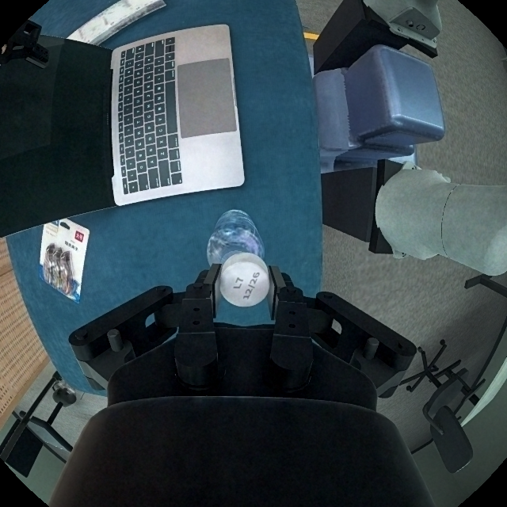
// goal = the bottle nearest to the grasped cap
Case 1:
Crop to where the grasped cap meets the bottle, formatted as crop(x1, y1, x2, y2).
crop(200, 230, 300, 330)
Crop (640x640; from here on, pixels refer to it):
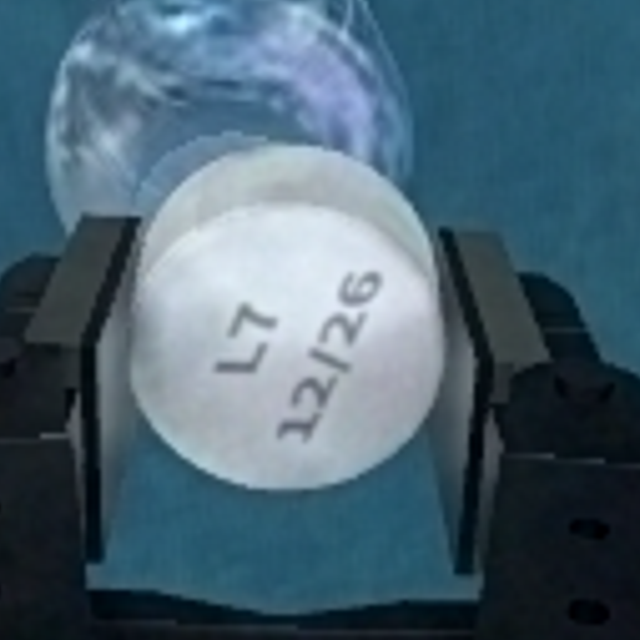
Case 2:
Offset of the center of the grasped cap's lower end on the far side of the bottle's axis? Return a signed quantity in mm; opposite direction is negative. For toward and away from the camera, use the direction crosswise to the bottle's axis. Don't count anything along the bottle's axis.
-4.1
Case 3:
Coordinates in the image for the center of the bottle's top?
[231, 229]
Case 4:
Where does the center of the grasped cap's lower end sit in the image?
[287, 284]
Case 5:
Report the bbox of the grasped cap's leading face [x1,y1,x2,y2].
[139, 143, 434, 413]
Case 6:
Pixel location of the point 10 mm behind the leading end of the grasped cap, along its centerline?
[286, 323]
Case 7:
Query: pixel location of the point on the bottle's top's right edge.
[331, 219]
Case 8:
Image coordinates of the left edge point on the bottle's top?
[130, 239]
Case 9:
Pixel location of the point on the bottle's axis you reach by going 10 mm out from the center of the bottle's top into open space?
[232, 256]
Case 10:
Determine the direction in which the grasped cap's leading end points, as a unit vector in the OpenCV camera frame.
[-0.03, -0.31, 0.95]
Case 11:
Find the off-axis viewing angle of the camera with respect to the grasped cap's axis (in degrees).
24
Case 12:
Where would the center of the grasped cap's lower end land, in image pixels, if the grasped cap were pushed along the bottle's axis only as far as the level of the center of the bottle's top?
[273, 195]
